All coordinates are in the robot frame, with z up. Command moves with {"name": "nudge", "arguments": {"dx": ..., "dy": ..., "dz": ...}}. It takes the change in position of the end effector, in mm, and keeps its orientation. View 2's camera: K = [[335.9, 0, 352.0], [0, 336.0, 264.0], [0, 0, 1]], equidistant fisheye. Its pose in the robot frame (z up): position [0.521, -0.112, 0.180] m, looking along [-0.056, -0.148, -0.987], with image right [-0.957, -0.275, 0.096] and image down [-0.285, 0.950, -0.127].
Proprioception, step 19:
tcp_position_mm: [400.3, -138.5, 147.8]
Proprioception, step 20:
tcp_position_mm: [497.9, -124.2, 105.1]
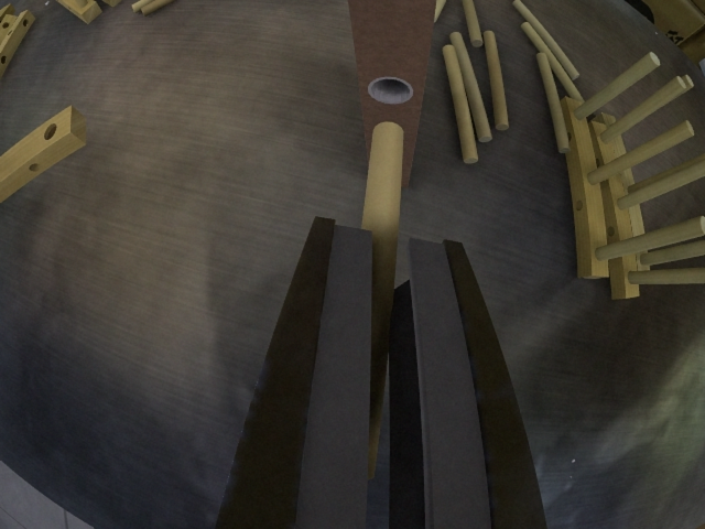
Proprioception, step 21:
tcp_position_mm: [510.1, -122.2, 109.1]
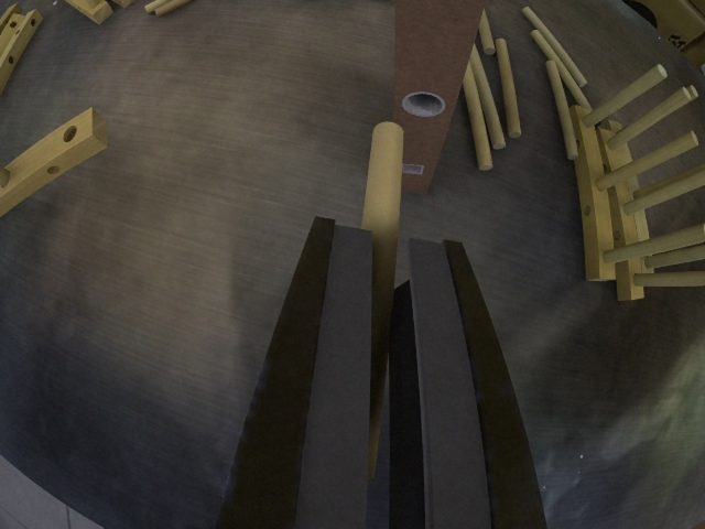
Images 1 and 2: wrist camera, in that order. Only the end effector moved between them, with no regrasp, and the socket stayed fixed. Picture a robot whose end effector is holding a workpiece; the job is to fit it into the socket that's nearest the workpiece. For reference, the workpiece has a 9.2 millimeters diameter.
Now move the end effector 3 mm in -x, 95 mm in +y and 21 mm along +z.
{"name": "nudge", "arguments": {"dx": -3.0, "dy": 95.0, "dz": 21.0}}
